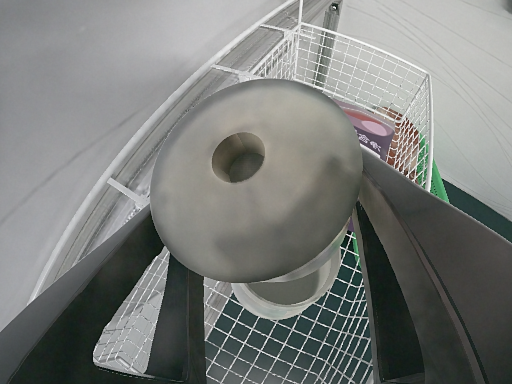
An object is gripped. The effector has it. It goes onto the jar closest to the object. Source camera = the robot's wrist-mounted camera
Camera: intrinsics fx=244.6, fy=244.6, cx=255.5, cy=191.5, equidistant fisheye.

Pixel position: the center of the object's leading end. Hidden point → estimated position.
[276, 207]

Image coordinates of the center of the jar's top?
[289, 252]

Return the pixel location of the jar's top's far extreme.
[302, 204]

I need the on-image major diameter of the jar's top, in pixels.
108 px

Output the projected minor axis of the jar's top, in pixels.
104 px

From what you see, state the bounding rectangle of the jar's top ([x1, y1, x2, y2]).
[234, 202, 341, 307]

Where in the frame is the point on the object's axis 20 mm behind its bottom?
[259, 185]

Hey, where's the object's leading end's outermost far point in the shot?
[292, 144]

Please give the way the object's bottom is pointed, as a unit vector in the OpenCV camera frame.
[0.30, 0.35, 0.89]

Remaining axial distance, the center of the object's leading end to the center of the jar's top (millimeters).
Unclear from nearly end-on: probably 21 to 33 mm. A side view would settle it.

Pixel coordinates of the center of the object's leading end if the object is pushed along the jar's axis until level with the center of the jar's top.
[273, 229]

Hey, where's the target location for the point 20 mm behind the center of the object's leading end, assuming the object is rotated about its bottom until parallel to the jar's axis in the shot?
[280, 178]

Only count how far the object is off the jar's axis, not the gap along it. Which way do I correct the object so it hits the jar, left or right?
right

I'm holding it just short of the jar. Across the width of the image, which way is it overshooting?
To the left.

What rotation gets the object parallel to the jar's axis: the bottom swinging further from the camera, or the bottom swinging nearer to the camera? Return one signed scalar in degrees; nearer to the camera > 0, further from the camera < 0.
10

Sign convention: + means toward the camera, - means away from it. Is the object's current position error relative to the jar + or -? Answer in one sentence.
The error is -.

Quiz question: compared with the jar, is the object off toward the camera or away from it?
Away from it

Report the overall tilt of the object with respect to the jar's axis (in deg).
17 degrees
